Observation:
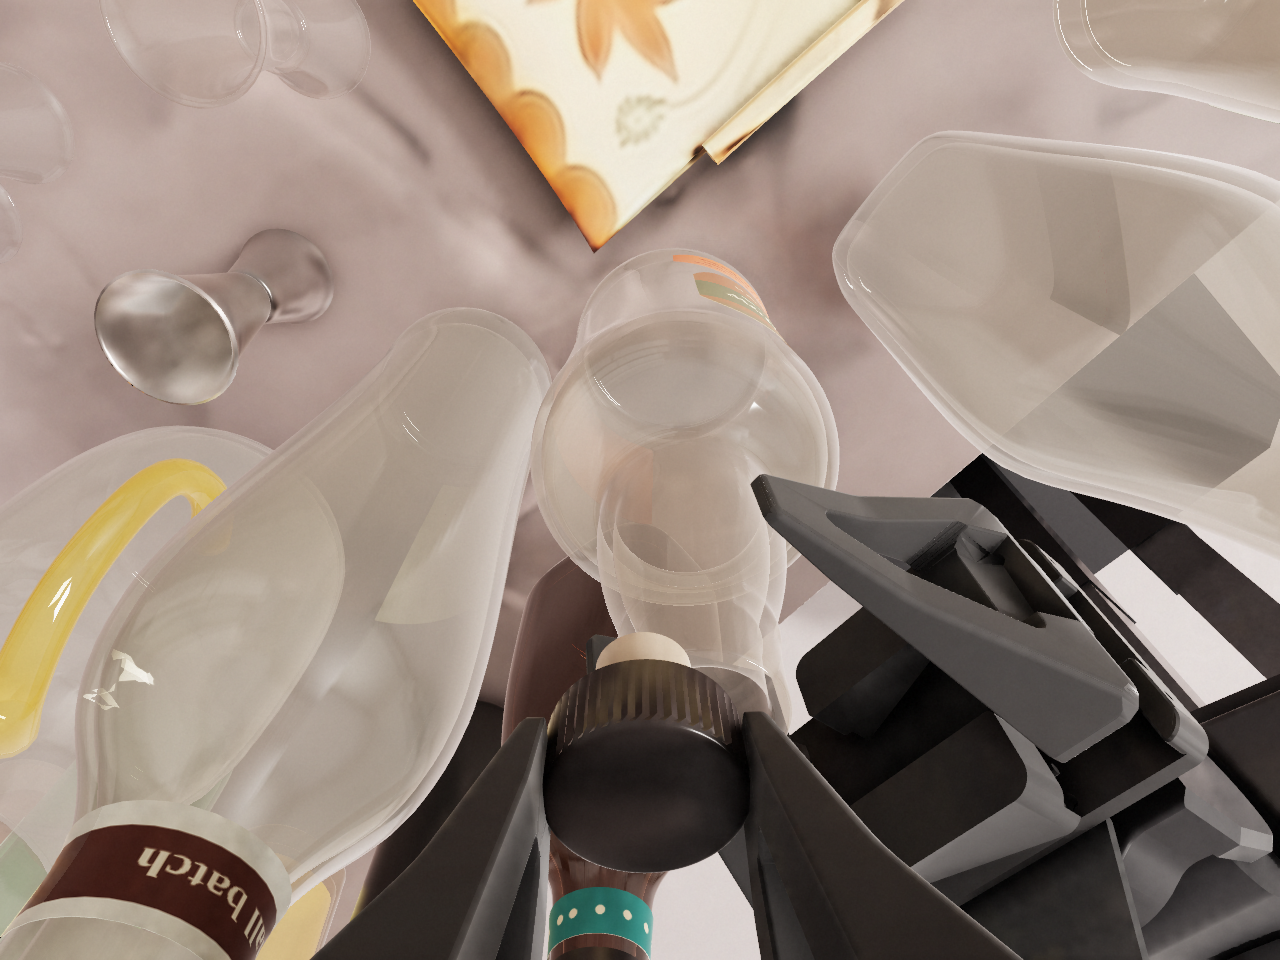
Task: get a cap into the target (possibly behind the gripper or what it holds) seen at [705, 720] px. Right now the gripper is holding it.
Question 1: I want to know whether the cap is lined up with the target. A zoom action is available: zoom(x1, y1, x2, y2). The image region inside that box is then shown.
zoom(430, 460, 830, 860)
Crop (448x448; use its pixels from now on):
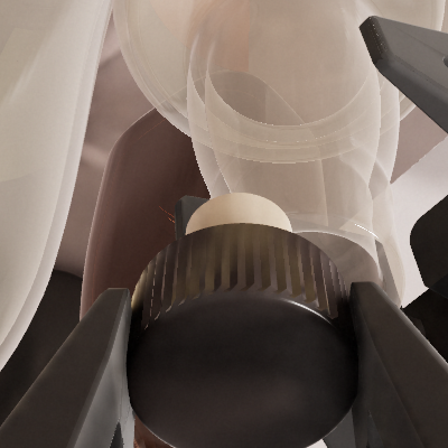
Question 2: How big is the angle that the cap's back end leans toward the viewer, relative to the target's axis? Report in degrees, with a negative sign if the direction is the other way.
2
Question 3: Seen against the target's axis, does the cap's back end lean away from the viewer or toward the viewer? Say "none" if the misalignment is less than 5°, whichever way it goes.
none
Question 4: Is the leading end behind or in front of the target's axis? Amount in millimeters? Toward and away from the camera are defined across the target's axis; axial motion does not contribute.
13 mm in front
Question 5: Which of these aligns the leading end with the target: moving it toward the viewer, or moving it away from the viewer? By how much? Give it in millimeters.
13 mm away
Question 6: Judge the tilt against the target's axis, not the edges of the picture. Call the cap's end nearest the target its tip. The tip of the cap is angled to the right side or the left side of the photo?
It is angled to the left side.
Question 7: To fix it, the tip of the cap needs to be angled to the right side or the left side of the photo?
It needs to be angled to the right side.
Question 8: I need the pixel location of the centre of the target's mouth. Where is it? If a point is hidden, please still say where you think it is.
[308, 291]
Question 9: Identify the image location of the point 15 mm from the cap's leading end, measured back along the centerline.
[240, 307]
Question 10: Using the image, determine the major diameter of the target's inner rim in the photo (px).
150
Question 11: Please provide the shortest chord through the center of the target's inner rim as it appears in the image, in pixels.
111
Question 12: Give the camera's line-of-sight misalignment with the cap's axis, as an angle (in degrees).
39
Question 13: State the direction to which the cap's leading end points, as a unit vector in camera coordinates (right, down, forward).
[-0.01, -0.43, 0.90]
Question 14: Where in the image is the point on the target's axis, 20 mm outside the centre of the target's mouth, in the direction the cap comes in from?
[317, 403]
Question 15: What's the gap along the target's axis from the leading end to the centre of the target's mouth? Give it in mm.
1 mm
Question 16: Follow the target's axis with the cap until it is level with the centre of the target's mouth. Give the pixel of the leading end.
[238, 227]
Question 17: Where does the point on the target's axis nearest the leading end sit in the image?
[308, 296]
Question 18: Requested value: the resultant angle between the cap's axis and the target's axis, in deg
2
